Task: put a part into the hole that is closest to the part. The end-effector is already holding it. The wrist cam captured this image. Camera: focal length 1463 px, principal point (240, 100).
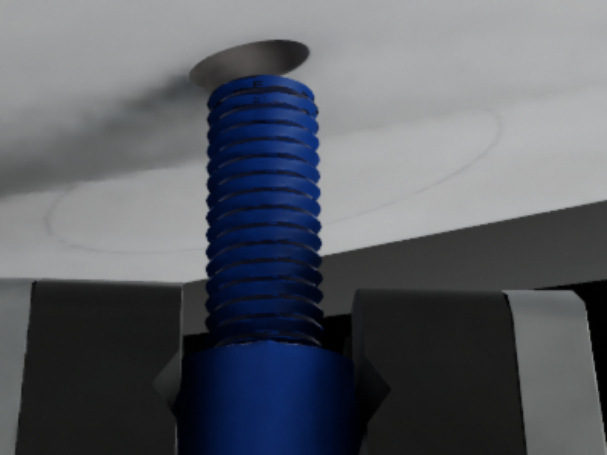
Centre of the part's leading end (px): (262, 100)
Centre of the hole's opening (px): (249, 66)
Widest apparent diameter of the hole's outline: 120 px
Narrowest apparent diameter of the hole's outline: 41 px
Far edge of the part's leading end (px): (266, 124)
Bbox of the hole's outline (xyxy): [190, 42, 308, 89]
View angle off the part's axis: 63.4°
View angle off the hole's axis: 70.2°
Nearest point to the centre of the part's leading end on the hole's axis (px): (257, 102)
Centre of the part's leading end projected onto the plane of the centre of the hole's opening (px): (254, 64)
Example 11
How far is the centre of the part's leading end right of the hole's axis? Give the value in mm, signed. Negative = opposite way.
0.4
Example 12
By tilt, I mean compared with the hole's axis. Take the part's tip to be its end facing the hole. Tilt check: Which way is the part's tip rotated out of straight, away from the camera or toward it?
The tip is rotated 8.8° away from the camera.
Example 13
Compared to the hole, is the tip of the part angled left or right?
Right.
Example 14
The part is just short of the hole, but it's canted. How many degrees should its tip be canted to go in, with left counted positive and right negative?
+11.1°
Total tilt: 14.2°
